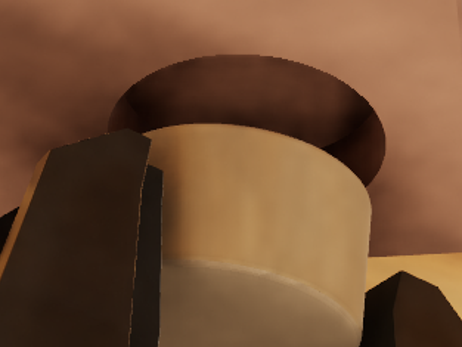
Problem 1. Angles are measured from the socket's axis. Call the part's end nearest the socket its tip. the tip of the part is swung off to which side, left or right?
right
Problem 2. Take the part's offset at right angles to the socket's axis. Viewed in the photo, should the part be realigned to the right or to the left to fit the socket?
Right
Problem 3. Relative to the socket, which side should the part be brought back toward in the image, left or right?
Right
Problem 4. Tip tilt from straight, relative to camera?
6° toward the camera.
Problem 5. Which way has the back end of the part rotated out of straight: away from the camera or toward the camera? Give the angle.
Away from the camera, 6°
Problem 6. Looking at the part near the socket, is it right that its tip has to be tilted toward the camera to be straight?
No
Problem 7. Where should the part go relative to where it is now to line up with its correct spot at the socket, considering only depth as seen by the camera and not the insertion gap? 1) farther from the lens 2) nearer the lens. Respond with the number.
2
